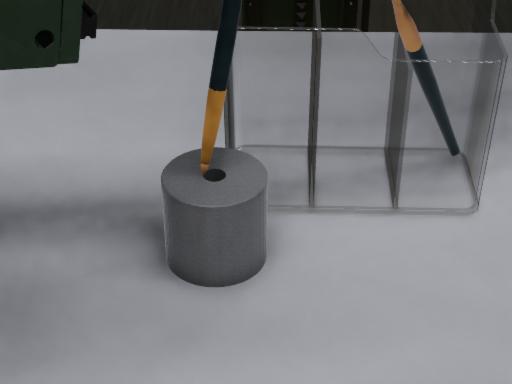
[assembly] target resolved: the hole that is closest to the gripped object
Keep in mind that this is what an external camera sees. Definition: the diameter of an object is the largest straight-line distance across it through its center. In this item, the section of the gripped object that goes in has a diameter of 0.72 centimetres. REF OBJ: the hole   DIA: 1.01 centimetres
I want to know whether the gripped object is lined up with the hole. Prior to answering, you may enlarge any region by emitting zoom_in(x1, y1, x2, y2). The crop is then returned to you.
zoom_in(160, 110, 260, 210)
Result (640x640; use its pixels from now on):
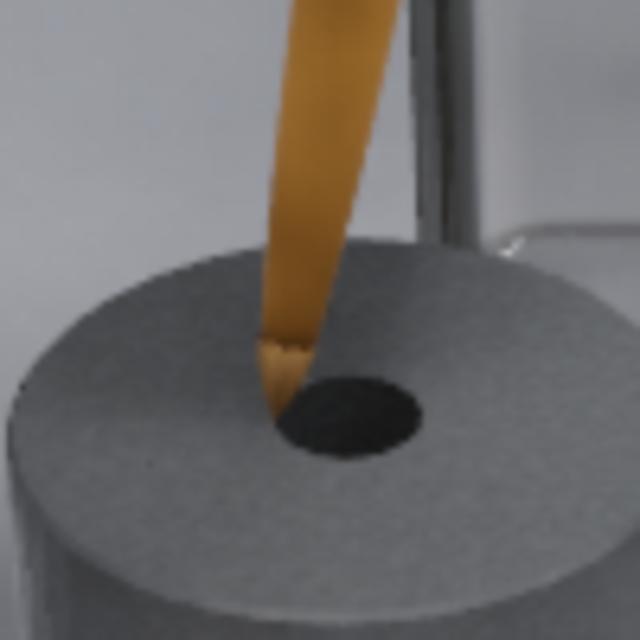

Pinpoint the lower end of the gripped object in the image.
(274, 419)

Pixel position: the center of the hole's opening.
(348, 417)

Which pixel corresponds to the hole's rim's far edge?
(346, 376)

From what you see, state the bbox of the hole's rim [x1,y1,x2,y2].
[274, 376, 422, 458]

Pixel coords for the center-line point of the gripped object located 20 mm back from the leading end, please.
(319, 159)

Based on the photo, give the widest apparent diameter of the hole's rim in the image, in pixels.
148

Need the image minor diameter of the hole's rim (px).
82

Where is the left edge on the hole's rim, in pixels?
(274, 419)

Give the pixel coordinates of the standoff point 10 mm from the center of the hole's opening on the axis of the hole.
(345, 293)

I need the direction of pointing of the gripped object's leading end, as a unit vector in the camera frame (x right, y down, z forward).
[-0.18, 0.86, 0.48]

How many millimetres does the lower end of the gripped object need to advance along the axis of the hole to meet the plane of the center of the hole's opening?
0.3 mm

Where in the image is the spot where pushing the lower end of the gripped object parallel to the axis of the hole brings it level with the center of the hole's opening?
(274, 423)

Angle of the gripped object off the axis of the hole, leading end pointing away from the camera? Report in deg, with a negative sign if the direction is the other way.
-5

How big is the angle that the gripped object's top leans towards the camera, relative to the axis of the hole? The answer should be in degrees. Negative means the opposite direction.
-5

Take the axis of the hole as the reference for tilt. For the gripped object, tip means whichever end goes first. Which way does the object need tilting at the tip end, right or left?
Right

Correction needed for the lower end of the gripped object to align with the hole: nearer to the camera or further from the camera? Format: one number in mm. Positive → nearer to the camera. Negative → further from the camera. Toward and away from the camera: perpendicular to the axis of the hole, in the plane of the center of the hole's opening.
-0.5

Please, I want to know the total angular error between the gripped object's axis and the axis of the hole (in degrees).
11
